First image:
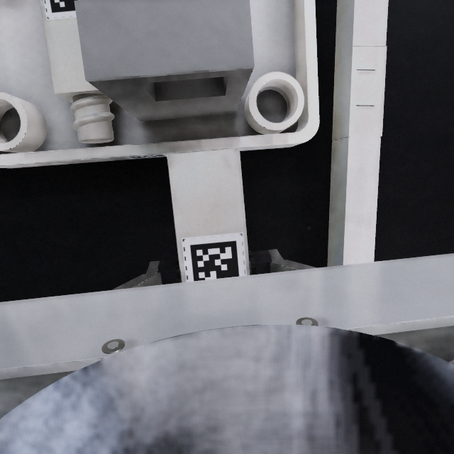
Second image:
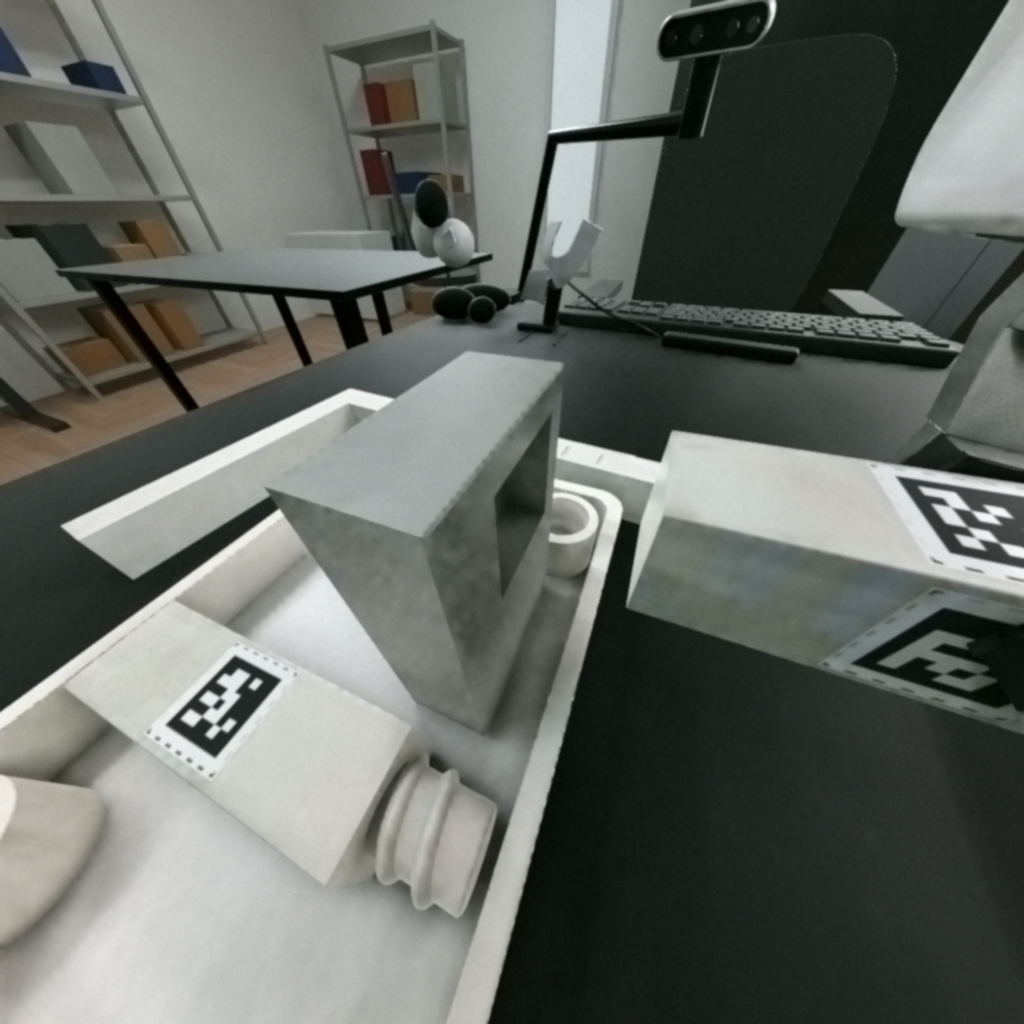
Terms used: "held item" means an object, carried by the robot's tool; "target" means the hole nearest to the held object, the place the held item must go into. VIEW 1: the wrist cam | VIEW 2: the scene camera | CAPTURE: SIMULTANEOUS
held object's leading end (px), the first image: (203, 153)
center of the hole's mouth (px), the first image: (188, 90)
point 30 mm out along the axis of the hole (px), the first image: (195, 158)
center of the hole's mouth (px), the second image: (526, 506)
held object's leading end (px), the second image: (649, 519)
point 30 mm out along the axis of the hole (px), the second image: (652, 539)
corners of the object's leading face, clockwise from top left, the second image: (672, 429), (663, 514), (625, 608), (640, 522)
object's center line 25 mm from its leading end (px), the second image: (776, 549)
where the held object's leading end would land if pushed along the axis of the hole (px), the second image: (532, 490)
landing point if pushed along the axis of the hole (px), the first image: (197, 88)
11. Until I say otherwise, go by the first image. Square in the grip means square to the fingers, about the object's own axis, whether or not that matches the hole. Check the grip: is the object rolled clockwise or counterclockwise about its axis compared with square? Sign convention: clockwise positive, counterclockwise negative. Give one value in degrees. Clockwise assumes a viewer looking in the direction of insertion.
-1.2
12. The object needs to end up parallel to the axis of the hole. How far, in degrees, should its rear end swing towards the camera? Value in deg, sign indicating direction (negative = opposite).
-0.9
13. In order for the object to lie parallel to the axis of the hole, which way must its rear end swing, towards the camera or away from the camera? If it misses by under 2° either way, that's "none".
none
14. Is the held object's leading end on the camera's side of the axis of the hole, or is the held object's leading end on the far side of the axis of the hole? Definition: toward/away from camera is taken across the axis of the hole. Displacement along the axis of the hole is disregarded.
camera's side
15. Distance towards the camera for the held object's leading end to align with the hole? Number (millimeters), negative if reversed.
-1.9
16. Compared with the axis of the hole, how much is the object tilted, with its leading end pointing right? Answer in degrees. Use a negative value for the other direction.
-0.1
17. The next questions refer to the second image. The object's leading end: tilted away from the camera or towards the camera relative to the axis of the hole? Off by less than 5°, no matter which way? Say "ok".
ok
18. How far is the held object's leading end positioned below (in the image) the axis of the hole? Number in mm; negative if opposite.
-4.2
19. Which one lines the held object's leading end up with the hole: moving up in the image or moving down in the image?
down
